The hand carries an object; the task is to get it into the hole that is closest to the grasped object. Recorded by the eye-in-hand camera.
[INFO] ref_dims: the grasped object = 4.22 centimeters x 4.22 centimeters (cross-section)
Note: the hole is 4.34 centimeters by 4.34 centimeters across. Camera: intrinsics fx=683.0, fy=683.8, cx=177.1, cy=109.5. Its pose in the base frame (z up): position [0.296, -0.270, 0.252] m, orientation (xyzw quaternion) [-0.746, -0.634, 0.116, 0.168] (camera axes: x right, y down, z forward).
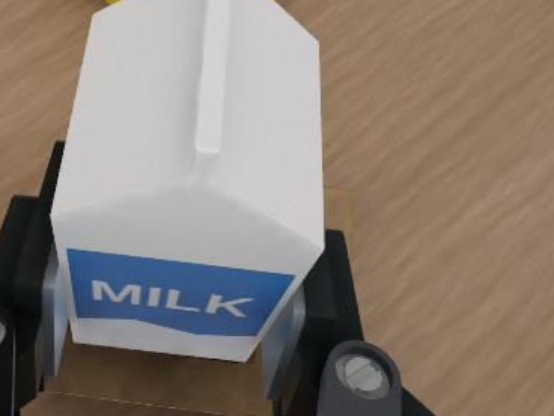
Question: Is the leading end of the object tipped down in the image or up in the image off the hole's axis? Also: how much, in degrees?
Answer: Down, 9°
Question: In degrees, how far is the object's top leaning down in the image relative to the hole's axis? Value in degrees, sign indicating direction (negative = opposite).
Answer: -9
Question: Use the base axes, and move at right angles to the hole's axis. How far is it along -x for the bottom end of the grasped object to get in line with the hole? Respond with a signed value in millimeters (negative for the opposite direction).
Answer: 1.1
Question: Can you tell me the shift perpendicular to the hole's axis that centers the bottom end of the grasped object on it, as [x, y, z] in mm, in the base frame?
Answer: [-1.1, 5.0, 0.0]
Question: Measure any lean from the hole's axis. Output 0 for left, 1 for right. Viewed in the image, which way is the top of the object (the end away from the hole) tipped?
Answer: 1
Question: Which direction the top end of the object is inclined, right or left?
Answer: It is inclined to the right.
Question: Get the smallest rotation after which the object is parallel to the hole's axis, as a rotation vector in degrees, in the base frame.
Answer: [4, 9, 0]
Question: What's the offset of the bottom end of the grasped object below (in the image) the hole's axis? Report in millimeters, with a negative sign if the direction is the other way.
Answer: 2.0
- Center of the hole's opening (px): (183, 273)
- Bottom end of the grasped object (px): (168, 269)
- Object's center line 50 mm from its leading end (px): (186, 180)
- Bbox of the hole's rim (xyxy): [94, 189, 265, 365]
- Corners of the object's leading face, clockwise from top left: (99, 186), (252, 204), (246, 363), (72, 343)
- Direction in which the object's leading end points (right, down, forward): [-0.08, 0.54, 0.84]
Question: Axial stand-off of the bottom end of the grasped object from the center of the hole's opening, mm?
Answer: Can't tell exactly when looking along the axis: probably 0 to 20 mm. A side view would help.
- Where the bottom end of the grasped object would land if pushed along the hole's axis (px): (166, 280)
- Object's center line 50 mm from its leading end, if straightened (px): (176, 220)
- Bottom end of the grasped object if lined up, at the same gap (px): (187, 261)
